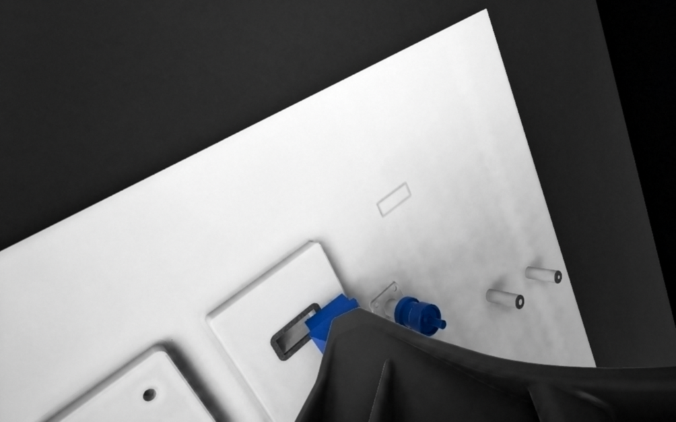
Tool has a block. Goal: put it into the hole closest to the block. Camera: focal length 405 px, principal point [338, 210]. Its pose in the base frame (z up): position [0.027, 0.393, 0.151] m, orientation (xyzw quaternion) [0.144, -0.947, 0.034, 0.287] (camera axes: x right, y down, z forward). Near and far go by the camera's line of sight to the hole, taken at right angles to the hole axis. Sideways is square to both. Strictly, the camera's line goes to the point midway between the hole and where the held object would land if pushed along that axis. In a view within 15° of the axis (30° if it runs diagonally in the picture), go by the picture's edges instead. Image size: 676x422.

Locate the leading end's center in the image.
[327, 313]

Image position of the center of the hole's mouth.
[299, 331]

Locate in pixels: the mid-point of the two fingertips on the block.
[356, 322]

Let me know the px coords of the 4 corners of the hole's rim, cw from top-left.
[275, 340], [314, 307], [322, 322], [284, 355]

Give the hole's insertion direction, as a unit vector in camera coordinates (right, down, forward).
[-0.55, -0.02, 0.83]

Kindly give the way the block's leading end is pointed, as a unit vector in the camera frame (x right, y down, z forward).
[-0.40, -0.19, 0.90]

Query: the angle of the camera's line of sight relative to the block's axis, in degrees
33

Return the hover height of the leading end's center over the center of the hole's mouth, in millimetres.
2.9

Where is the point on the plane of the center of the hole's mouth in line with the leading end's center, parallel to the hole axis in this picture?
[323, 311]

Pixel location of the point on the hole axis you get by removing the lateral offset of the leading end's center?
[303, 333]

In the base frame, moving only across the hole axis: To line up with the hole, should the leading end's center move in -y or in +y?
+y

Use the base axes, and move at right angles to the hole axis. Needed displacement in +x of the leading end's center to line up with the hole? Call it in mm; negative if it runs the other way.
8.3

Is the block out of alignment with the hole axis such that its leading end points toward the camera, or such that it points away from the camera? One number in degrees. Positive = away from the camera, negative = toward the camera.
3

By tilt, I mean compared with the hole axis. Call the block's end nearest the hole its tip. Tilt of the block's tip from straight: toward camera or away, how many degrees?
Away, 3°

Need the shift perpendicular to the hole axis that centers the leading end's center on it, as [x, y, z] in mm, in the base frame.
[8.3, 8.8, 0.0]

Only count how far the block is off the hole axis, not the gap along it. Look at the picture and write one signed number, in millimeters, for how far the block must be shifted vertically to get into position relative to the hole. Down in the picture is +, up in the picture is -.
+10.5 mm

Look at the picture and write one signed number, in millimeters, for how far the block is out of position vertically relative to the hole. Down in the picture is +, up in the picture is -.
-10.5 mm

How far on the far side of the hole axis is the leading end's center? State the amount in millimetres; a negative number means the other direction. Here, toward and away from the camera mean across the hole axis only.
6.1

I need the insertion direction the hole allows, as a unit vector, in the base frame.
[0.00, 0.00, -1.00]

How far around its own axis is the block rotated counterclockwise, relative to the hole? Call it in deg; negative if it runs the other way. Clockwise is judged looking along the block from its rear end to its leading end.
5

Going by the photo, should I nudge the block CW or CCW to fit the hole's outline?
Nudge it 5° CW.
